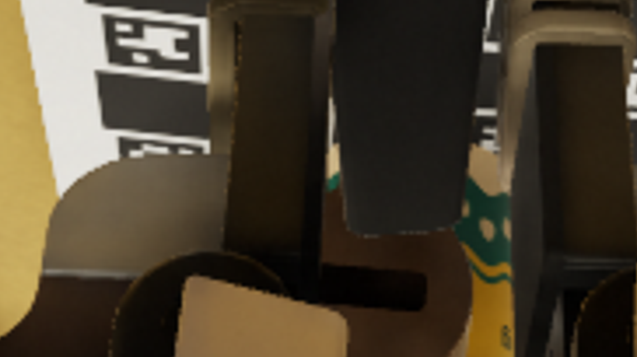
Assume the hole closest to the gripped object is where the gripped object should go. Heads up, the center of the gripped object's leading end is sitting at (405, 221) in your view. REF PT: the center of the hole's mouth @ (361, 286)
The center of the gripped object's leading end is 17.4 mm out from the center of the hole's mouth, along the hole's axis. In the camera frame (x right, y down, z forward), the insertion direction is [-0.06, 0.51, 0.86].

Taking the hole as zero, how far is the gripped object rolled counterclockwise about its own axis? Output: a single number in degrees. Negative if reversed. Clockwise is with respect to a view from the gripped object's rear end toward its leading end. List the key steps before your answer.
Across its leading end, its midline runs from (352, 226) to (457, 216)
Matched to the hole, that would run from (352, 216) to (457, 225)
So it's rolled about 12° counterclockwise
Answer: +12
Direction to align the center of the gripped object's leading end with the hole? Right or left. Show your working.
Leading end at (405, 221), hole at (361, 286)
Gap along the axis ≈ 17.4 mm
Pushed straight in, it lands at (402, 282)
Its miss has a component of 41.7 px right
Scale that way ≈ 8.57 px/mm
Offset = 41.7 / 8.57 = 4.9 mm
Answer: Left
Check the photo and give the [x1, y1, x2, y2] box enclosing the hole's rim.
[292, 261, 428, 312]
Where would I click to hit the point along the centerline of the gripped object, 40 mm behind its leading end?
(408, 39)
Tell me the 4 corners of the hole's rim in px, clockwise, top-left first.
(298, 261), (428, 272), (424, 312), (292, 301)
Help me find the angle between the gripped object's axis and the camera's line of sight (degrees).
24°
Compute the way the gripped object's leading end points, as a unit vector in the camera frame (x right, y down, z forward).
[-0.05, 0.52, 0.86]
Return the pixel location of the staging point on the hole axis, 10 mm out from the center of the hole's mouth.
(360, 253)
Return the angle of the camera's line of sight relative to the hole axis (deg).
22°
